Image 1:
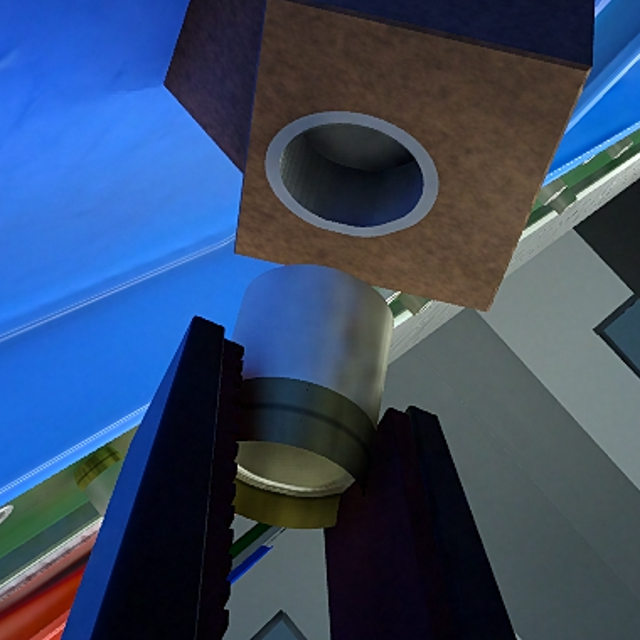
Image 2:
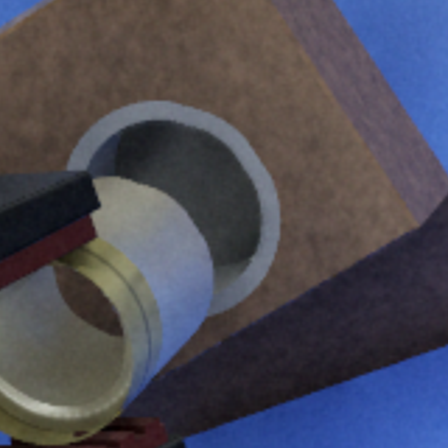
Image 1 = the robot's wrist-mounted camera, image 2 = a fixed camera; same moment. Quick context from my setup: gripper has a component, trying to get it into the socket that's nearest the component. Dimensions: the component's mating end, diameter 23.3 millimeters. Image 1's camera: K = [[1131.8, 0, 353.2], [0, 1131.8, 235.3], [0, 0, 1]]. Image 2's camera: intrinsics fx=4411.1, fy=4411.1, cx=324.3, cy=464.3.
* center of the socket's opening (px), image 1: [351, 177]
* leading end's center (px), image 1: [318, 312]
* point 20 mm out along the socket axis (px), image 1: [329, 269]
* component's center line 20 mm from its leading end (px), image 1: [293, 424]
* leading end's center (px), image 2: [122, 268]
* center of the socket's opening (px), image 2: [170, 211]
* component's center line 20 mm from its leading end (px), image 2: [67, 322]
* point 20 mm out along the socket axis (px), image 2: [119, 261]
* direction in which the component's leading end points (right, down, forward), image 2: [0.28, -0.36, 0.89]
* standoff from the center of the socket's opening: 26.3 mm
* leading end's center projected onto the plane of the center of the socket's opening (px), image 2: [189, 200]
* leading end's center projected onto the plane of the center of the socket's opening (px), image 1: [347, 189]
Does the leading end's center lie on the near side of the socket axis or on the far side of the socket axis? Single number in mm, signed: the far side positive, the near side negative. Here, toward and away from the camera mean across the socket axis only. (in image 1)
3.0
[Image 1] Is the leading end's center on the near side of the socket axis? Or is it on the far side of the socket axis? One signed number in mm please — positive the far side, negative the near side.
3.0
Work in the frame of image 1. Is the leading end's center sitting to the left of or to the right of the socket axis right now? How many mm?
0.2 mm left
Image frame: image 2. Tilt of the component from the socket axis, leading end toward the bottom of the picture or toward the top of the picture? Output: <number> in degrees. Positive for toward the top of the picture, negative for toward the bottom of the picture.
0
